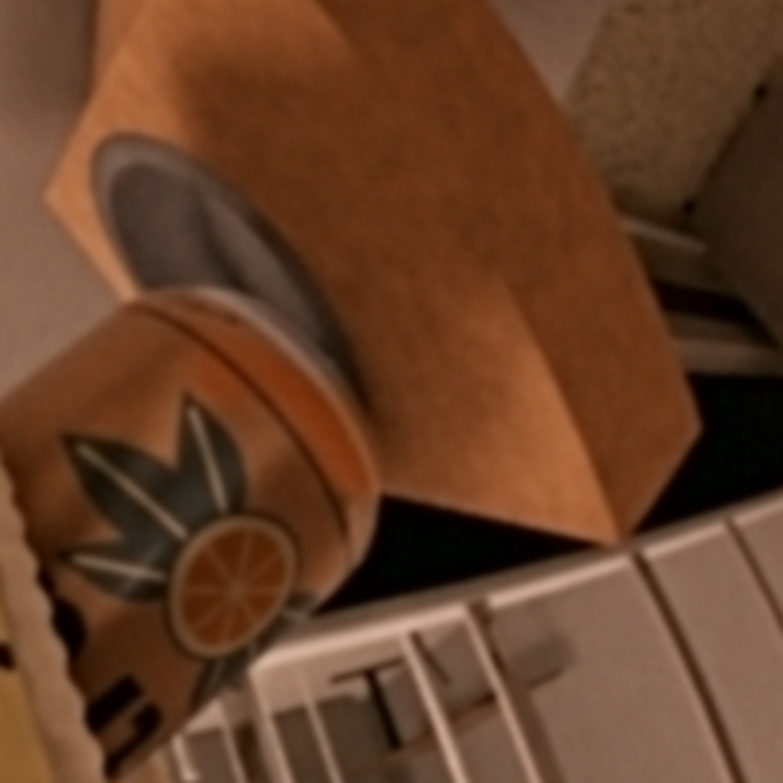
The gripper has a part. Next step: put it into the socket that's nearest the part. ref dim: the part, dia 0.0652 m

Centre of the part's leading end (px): (277, 402)
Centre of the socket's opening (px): (216, 305)
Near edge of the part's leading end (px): (339, 368)
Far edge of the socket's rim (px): (184, 345)
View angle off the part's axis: 65 degrees
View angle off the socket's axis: 69 degrees
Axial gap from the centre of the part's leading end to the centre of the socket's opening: 5.0 mm
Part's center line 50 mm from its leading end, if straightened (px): (75, 572)
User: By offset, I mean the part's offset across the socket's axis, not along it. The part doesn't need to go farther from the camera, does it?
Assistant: Yes, it does.
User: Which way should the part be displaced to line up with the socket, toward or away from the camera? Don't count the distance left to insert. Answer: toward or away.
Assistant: away
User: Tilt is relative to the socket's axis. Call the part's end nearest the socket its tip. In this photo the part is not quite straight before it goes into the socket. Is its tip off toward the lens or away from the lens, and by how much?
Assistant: Away from the lens, 5°
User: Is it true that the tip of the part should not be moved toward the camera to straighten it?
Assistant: No
